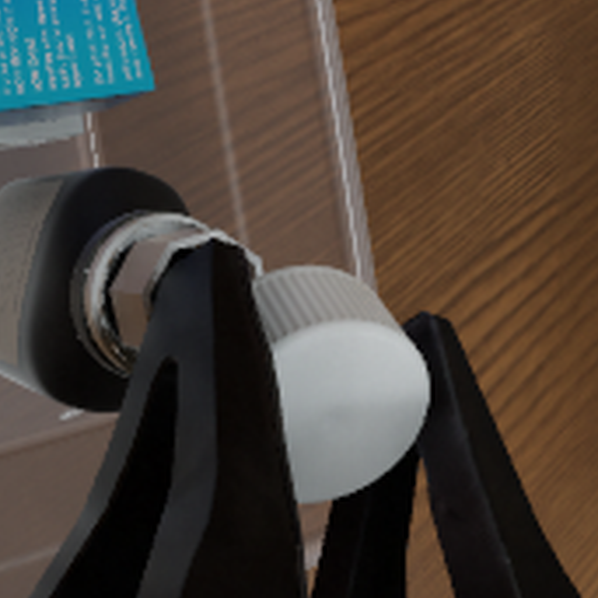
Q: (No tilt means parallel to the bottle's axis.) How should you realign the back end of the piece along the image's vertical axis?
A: Tilt it up
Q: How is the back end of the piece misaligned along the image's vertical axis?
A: Tilted down
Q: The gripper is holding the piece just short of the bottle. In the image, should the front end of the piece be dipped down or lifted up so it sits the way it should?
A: down
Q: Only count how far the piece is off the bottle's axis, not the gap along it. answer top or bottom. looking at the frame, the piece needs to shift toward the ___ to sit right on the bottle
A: top
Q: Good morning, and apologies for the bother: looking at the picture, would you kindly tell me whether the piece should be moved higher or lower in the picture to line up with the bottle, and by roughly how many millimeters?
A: Higher, by 6 mm
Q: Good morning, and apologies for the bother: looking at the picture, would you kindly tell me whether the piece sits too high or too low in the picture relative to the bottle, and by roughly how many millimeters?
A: Too low, by 6 mm
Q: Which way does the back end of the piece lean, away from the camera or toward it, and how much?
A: Toward the camera, 10 degrees.
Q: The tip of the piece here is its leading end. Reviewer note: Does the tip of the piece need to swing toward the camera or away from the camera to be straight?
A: The tip needs to swing 10° toward the camera.
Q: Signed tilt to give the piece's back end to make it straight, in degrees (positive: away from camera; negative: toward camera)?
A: +10°
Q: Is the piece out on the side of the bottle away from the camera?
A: Yes
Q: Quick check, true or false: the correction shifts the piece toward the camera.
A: True
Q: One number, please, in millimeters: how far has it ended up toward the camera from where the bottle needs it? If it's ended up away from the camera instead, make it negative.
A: -2 mm
